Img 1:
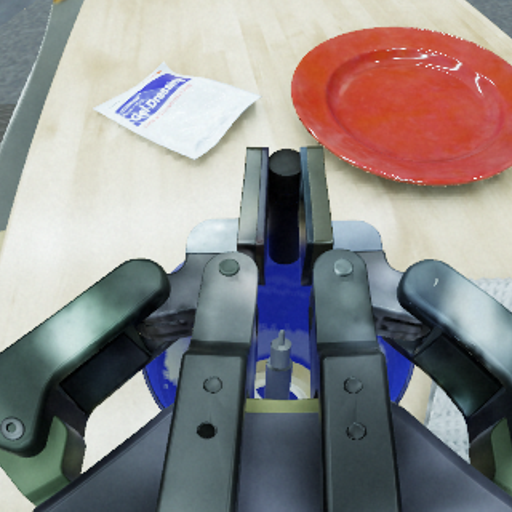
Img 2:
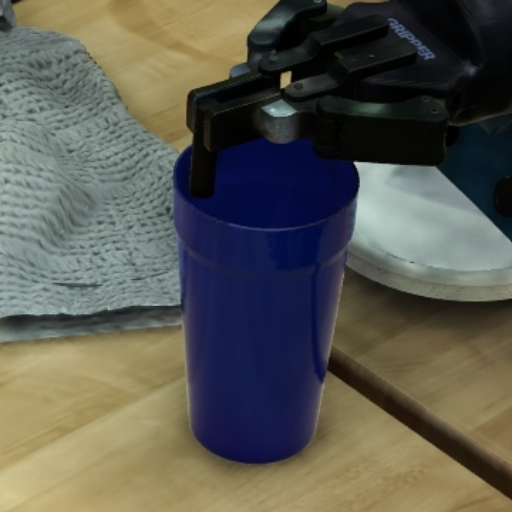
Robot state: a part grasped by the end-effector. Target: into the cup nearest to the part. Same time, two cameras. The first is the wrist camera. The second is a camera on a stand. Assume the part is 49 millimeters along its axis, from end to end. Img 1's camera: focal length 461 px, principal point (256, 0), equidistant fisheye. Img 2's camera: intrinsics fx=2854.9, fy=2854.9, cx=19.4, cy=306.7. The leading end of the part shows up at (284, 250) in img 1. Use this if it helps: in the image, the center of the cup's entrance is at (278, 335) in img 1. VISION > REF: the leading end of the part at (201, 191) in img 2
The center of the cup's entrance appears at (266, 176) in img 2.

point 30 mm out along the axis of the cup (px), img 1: (281, 292)
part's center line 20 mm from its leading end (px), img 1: (285, 219)
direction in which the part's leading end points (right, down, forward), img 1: [0.03, 0.89, 0.45]
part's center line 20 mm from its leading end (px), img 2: (204, 155)
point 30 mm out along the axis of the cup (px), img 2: (269, 122)
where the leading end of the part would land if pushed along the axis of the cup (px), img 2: (201, 192)
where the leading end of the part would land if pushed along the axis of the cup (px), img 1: (284, 251)

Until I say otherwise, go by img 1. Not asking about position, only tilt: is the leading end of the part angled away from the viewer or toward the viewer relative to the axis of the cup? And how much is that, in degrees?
1° away

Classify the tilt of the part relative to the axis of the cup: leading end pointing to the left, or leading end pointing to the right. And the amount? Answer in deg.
1° right

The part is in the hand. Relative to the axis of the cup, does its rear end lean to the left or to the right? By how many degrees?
1° left

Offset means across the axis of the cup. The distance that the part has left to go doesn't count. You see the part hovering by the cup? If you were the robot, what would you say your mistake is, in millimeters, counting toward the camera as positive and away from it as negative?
-33.6 mm

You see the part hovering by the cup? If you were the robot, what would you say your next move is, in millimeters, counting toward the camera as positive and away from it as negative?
+33.6 mm
